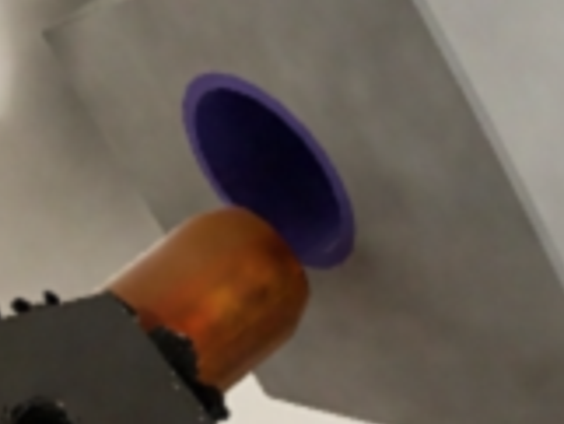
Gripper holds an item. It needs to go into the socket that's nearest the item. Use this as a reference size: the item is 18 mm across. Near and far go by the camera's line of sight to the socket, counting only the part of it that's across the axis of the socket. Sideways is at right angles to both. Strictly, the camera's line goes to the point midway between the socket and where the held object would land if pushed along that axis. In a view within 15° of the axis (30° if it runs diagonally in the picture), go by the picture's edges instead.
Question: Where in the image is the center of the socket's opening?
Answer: (264, 174)
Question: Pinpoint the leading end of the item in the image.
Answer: (264, 257)
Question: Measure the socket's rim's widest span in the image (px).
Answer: 202 px
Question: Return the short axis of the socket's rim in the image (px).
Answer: 95 px
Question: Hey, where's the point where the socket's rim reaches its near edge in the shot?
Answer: (302, 138)
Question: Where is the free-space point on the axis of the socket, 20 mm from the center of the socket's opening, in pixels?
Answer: (130, 279)
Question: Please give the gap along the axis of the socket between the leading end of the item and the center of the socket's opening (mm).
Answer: 6 mm
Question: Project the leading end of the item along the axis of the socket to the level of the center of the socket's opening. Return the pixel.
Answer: (303, 224)
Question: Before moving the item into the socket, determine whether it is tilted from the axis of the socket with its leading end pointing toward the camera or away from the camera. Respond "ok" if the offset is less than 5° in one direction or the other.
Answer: ok
